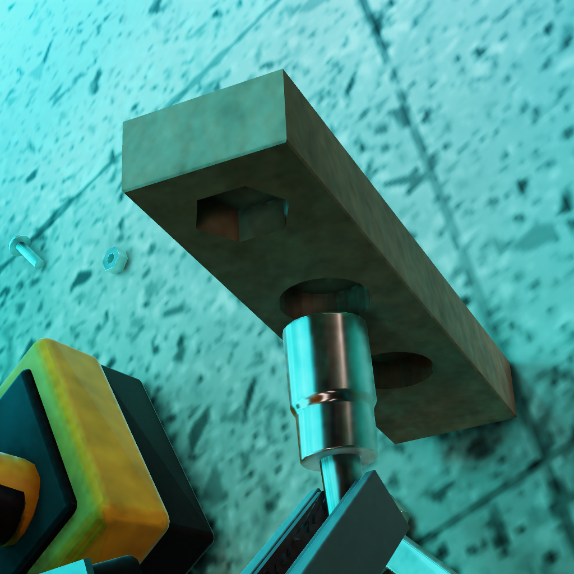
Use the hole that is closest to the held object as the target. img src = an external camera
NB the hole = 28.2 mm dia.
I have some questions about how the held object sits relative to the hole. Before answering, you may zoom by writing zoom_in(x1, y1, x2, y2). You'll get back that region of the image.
zoom_in(180, 260, 470, 550)
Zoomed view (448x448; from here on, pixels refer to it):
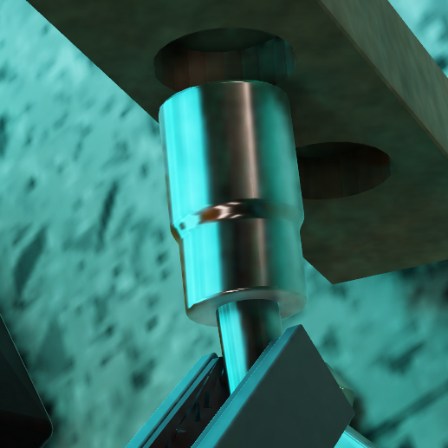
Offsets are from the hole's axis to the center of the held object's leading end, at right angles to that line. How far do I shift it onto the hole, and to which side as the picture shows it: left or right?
0.7 mm to the right
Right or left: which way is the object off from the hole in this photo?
It's off to the left.
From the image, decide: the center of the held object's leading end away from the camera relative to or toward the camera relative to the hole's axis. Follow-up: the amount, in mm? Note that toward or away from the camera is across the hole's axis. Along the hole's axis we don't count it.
Away, 9.2 mm
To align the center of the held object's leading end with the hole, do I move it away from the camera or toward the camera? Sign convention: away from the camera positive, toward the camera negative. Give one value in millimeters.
-9.2
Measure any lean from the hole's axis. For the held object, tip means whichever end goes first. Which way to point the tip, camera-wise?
Away from the camera.
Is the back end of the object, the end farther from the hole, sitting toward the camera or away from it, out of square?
Away from it
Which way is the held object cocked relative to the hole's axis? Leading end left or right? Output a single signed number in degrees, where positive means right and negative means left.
-3
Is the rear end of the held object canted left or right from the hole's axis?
Right
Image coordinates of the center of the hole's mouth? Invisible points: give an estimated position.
[224, 63]
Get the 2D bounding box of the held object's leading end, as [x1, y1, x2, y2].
[158, 78, 288, 130]
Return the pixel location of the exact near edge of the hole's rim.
[222, 27]
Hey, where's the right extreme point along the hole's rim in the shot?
[297, 58]
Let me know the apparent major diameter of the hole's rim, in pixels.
146 px
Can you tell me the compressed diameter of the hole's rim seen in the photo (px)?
70 px
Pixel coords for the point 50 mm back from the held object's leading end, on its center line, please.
[252, 349]
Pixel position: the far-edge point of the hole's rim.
[226, 97]
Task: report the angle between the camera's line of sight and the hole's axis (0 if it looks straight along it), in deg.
61°
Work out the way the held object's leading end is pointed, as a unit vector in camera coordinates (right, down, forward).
[-0.10, -0.91, 0.41]
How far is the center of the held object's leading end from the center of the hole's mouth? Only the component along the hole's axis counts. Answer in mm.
4.3 mm
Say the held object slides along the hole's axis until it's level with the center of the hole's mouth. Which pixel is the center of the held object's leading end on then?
[222, 86]
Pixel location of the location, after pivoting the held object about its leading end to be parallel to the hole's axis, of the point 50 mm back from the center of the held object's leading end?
[239, 342]
